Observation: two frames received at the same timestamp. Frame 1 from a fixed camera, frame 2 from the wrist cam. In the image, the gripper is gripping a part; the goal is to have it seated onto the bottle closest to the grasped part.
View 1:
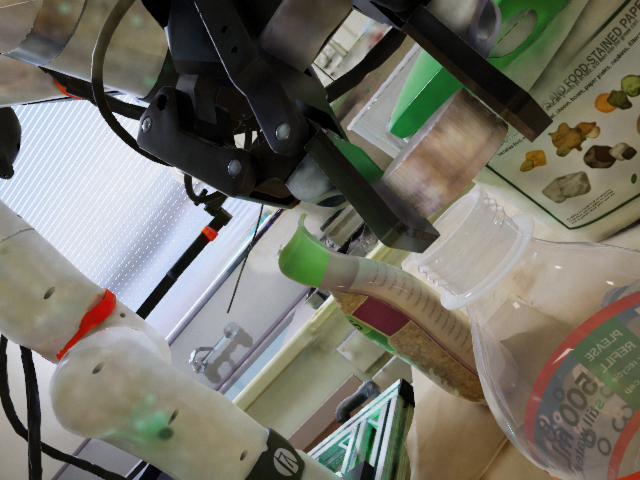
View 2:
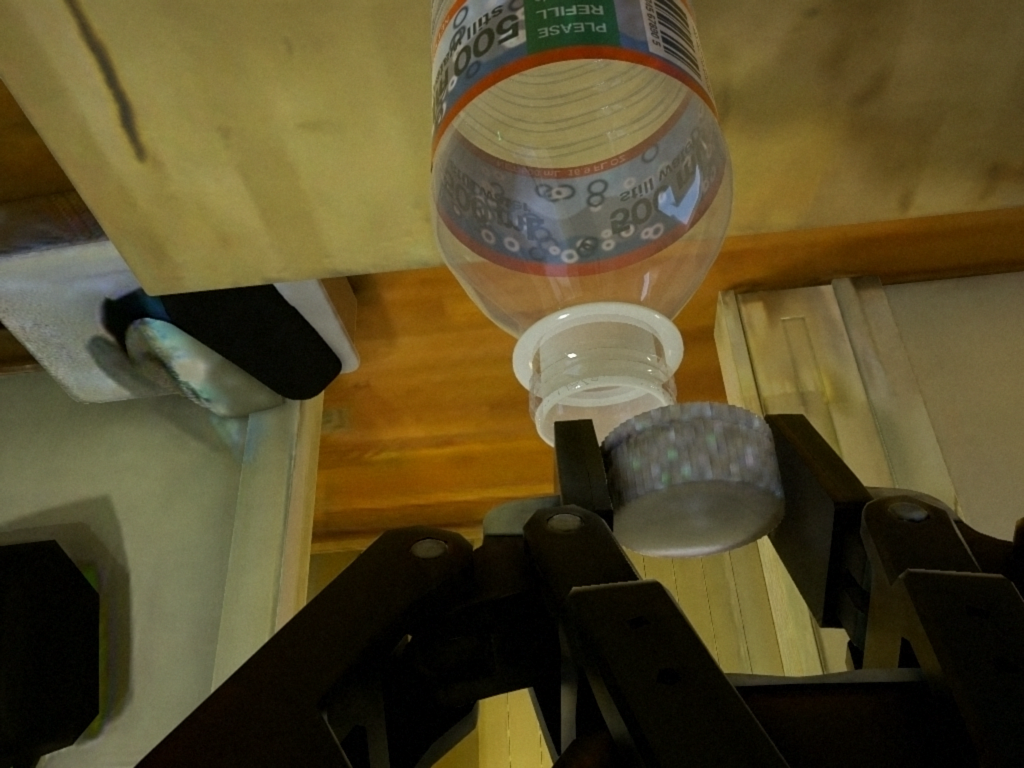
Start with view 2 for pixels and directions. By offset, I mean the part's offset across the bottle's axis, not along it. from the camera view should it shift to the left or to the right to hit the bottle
to the left
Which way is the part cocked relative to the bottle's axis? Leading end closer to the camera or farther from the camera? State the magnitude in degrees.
0°
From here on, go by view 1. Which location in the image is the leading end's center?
(463, 172)
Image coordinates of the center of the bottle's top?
(444, 226)
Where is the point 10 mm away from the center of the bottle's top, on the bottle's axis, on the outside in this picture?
(415, 201)
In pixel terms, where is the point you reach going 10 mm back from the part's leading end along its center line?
(433, 146)
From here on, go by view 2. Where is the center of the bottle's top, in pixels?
(605, 421)
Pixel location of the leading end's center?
(683, 447)
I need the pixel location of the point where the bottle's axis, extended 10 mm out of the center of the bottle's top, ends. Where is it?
(610, 470)
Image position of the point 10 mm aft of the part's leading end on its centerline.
(692, 498)
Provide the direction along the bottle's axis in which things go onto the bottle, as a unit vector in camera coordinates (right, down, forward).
[-0.04, -0.82, 0.57]
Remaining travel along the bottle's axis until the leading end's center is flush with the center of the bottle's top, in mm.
6.2 mm
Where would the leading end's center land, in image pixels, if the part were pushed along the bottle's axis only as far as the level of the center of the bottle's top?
(678, 418)
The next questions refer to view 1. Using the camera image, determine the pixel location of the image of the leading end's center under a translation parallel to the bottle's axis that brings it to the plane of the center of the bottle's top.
(481, 188)
